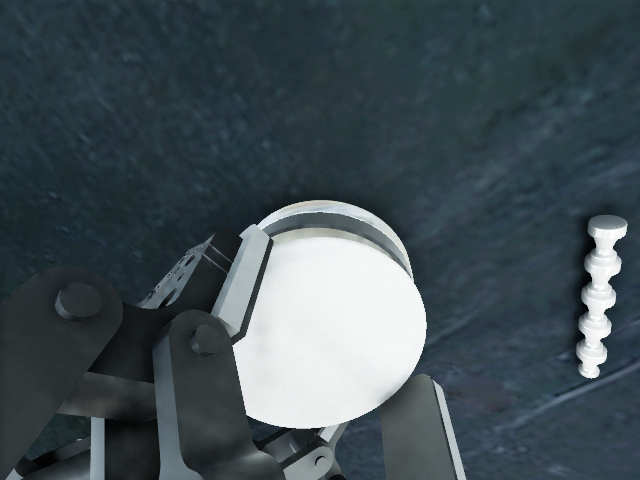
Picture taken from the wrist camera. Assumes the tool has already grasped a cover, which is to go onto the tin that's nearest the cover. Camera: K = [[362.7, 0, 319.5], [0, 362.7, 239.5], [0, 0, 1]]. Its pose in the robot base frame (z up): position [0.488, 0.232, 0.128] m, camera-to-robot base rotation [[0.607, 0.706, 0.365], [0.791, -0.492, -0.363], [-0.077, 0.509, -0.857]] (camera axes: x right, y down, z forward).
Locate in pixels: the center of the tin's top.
[320, 306]

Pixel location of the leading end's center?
[315, 340]

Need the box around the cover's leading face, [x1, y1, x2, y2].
[199, 235, 424, 423]

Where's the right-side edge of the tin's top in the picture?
[415, 317]

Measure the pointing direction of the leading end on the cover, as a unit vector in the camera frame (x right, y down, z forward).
[-0.12, -0.37, 0.92]

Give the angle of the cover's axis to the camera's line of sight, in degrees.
38 degrees

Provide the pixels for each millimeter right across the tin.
2.6

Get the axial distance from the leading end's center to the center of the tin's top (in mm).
22.4 mm

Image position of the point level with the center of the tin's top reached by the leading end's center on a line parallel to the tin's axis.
[320, 296]

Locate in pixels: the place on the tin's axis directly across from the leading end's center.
[315, 351]

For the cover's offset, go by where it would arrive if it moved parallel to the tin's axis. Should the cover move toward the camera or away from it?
away

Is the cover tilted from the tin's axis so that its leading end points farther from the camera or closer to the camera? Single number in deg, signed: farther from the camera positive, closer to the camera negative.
10

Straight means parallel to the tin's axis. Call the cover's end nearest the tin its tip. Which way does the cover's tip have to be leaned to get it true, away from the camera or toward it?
Toward

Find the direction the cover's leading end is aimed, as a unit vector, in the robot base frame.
[0.00, -0.24, -0.97]

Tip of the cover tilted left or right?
Left

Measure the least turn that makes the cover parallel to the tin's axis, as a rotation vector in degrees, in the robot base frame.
[14, 0, 0]

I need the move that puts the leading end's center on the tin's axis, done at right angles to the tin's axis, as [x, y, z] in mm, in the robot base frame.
[4.1, -3.2, 0.0]

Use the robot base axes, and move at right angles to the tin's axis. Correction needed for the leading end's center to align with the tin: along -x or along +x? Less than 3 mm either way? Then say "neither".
+x
